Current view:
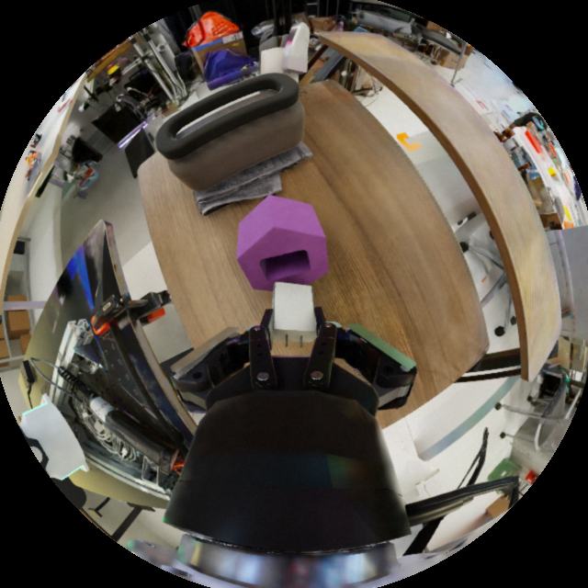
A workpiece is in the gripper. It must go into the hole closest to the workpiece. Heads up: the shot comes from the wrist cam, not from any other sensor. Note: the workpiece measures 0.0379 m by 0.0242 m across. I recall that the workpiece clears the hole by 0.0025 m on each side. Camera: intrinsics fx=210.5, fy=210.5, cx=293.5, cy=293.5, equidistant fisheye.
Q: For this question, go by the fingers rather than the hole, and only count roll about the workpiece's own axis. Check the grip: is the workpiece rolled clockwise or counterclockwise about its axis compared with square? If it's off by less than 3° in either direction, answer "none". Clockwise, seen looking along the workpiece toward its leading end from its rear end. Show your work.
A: Across its leading end, its midline runs from (273, 289) to (311, 292)
Square in the fingers, that would run from (273, 291) to (312, 290)
So it's rolled about 11° clockwise
So: clockwise
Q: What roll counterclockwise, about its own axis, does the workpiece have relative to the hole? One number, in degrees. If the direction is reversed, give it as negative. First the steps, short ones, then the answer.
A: Across its leading end, its midline runs from (273, 289) to (311, 292)
Matched to the hole, that would run from (273, 293) to (312, 288)
So it's rolled about 19° clockwise
So: -19
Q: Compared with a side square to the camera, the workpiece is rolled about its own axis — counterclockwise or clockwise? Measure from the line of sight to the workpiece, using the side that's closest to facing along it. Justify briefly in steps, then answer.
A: Across its leading end, its midline runs from (273, 289) to (311, 292)
Square to the camera, that would run from (273, 291) to (312, 290)
So it's rolled about 9° clockwise
So: clockwise
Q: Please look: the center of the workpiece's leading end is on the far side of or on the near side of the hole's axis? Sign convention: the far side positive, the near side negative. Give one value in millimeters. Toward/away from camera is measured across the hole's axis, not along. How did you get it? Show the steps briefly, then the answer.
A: Leading end at (292, 290), hole at (285, 265)
Gap along the axis ≈ 7.1 mm
Pushed straight in, it lands at (291, 285)
Its miss has a component of 20.1 px to the far side
Scale that way ≈ 0.7 px/mm
Offset = 20.1 / 0.7 = 28.7 mm
So: 28.7
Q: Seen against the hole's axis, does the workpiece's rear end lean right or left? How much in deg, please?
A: 8° left
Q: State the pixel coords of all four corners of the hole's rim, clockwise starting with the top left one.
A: (257, 260), (307, 248), (311, 270), (267, 281)
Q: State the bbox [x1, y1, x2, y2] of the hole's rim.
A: [257, 248, 311, 281]
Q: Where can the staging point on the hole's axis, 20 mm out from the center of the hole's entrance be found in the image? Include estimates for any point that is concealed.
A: (288, 283)
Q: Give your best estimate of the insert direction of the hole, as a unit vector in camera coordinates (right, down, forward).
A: [-0.15, -0.79, 0.59]
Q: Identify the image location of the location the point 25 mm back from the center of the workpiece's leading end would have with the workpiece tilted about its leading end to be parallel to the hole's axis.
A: (296, 312)
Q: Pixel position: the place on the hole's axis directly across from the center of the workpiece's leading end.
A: (286, 271)
